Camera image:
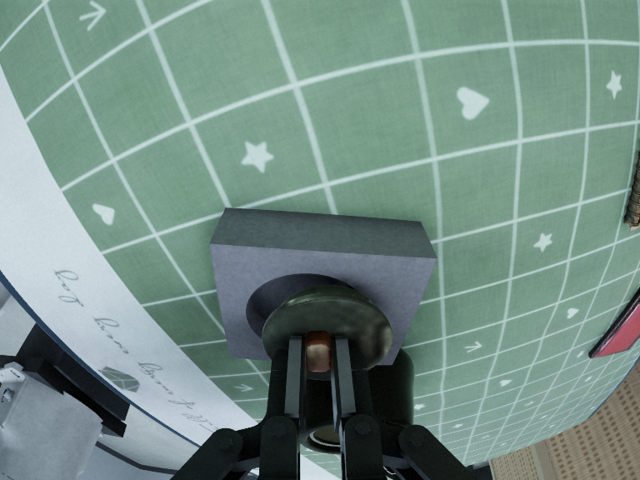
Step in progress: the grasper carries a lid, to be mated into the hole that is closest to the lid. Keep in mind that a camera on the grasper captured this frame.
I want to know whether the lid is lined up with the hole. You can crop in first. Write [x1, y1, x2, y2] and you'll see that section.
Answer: [180, 130, 460, 410]
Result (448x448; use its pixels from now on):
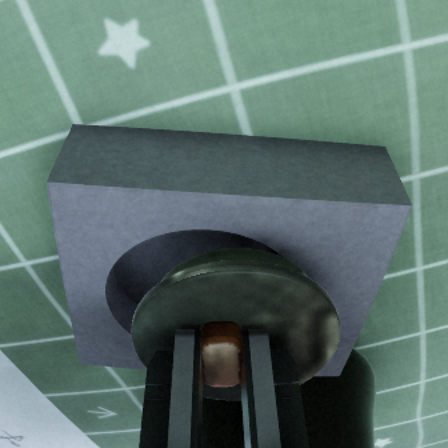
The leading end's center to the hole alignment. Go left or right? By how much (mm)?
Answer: Left, 9.7 mm
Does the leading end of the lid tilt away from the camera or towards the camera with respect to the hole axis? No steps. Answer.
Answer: Away
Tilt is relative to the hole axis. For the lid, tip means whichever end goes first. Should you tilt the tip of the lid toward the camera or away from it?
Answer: toward
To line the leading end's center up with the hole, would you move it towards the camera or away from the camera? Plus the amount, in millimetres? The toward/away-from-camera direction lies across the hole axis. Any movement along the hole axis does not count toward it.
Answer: Away, 1.3 mm
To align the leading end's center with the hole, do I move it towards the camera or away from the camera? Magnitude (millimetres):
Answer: Away, 1.3 mm
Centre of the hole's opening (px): [203, 302]
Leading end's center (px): [235, 308]
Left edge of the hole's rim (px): [106, 300]
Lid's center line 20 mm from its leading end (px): [236, 361]
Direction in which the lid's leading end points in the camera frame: [0.00, -0.54, 0.84]
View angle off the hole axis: 50°
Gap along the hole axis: 3.5 mm
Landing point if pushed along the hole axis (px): [235, 299]
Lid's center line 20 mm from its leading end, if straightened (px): [236, 364]
